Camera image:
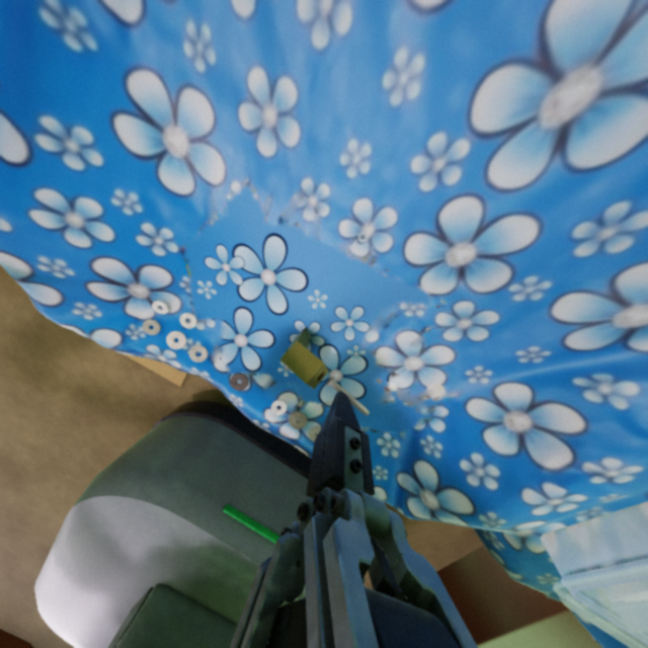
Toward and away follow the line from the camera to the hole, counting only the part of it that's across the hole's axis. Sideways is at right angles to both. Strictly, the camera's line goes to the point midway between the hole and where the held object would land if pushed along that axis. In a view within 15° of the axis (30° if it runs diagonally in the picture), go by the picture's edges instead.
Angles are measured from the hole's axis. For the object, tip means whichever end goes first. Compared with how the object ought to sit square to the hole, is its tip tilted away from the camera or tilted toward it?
Toward it
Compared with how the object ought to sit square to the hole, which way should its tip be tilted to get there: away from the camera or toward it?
Away from the camera
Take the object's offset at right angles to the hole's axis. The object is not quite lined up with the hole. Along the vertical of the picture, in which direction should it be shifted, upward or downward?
Downward
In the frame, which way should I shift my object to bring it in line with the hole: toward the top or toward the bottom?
bottom
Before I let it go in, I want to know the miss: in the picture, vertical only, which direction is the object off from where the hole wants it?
Up
